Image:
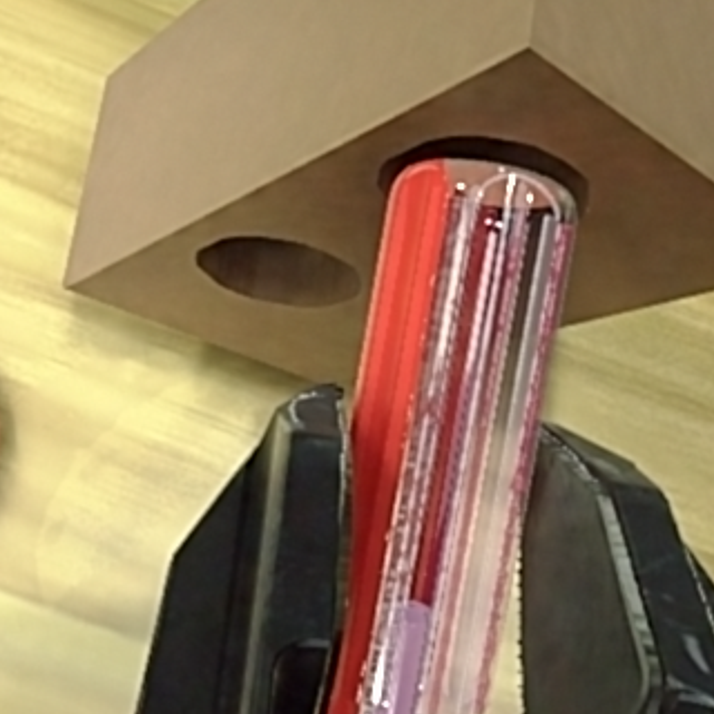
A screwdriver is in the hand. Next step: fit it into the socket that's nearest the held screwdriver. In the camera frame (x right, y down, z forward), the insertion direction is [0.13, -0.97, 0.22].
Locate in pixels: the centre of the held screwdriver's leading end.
(488, 180)
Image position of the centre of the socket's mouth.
(484, 194)
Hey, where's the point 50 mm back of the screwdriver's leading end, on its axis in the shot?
(415, 597)
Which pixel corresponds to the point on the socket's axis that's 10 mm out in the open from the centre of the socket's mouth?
(475, 267)
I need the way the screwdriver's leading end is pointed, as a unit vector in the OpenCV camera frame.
[0.17, -0.98, -0.03]
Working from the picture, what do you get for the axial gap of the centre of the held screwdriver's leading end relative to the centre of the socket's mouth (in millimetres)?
2.4 mm
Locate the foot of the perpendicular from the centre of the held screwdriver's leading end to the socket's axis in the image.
(481, 211)
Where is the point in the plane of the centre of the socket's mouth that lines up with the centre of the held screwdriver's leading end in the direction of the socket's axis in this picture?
(490, 161)
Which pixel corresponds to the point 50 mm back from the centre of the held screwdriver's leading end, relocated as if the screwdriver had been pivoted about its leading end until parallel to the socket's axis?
(438, 603)
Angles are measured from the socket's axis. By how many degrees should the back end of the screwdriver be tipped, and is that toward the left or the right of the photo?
3.2°, toward the right.
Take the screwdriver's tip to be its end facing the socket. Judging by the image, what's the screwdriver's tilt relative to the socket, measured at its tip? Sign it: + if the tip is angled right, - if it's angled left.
3.2°
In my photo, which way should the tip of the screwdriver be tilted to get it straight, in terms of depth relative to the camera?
Away from the camera
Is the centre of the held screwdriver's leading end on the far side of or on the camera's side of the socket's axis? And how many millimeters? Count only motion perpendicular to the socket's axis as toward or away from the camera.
Camera's side, 8.0 mm
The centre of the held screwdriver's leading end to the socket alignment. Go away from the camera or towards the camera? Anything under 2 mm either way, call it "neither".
Away
